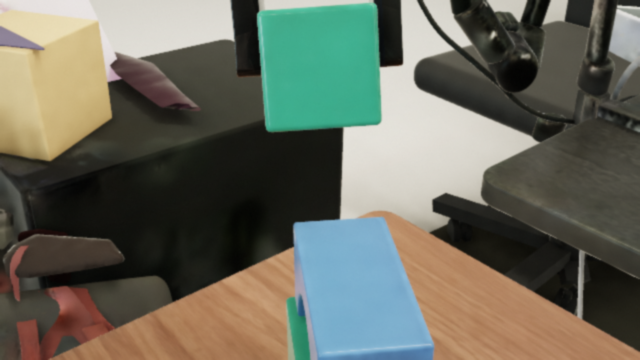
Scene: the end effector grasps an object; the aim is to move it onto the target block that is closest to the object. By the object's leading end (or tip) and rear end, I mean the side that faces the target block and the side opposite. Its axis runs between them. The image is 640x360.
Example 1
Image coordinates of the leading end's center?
[325, 112]

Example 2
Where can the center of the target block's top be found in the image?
[355, 275]

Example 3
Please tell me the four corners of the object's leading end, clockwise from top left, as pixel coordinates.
[282, 102], [370, 96], [382, 125], [265, 133]

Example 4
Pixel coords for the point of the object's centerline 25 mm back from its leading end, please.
[319, 23]

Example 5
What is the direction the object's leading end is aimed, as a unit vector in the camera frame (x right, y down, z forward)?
[0.07, 0.97, 0.23]

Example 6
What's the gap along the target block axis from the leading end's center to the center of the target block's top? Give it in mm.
36 mm

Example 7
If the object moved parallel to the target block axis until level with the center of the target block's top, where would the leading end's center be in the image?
[324, 218]

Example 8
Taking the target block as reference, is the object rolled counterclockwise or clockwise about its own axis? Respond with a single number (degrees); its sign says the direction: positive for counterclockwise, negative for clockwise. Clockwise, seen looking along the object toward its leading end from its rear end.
-7.8

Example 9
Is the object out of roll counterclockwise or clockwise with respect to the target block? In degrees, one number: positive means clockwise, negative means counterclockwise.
7.8

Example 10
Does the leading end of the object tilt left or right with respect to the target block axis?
right

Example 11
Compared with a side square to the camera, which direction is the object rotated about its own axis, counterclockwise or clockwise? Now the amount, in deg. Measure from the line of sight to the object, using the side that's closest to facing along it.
clockwise, 1.1°

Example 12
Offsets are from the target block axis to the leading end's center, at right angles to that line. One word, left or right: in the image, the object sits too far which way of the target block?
left

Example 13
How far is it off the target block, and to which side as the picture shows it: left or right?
10 mm to the left

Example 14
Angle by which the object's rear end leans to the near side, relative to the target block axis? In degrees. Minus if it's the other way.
-15.4

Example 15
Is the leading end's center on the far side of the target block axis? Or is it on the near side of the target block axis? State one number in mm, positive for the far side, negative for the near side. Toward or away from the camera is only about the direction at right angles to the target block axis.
29

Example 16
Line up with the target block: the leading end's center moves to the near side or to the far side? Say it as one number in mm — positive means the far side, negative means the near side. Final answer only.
-29

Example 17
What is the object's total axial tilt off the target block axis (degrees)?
16.1°
